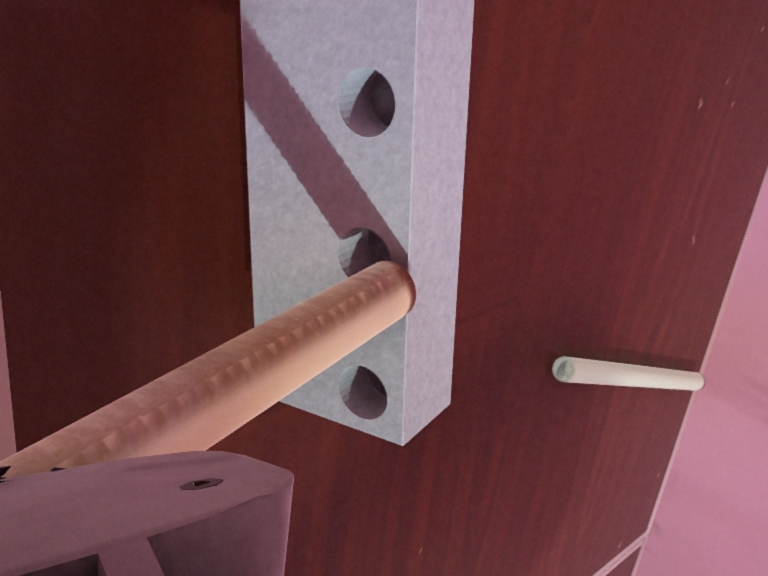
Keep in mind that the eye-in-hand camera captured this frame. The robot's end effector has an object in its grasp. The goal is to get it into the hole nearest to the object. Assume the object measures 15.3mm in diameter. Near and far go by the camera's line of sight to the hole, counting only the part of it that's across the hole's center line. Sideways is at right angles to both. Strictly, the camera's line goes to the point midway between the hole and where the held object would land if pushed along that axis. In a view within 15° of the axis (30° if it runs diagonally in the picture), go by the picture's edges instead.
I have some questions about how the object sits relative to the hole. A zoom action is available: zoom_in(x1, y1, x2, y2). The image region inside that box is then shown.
zoom_in(280, 160, 530, 410)
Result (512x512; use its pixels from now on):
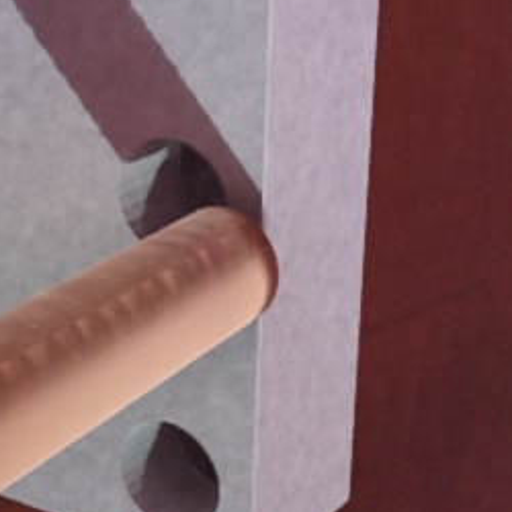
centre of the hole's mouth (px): (172, 201)
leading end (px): (225, 265)
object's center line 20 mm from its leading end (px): (138, 316)
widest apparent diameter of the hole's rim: 129 px
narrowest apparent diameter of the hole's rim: 101 px
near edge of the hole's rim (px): (218, 175)
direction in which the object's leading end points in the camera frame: [0.50, -0.30, 0.81]
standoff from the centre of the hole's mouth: 5 mm
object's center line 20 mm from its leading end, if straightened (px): (133, 316)
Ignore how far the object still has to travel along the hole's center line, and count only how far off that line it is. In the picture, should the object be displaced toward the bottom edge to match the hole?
No
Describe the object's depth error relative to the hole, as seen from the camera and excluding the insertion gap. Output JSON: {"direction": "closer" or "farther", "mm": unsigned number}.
{"direction": "closer", "mm": 6}
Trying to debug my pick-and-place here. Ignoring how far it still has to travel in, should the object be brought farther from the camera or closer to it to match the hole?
Farther
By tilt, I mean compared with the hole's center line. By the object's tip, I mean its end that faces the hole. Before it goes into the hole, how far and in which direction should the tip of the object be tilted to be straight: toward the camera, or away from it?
2° toward the camera
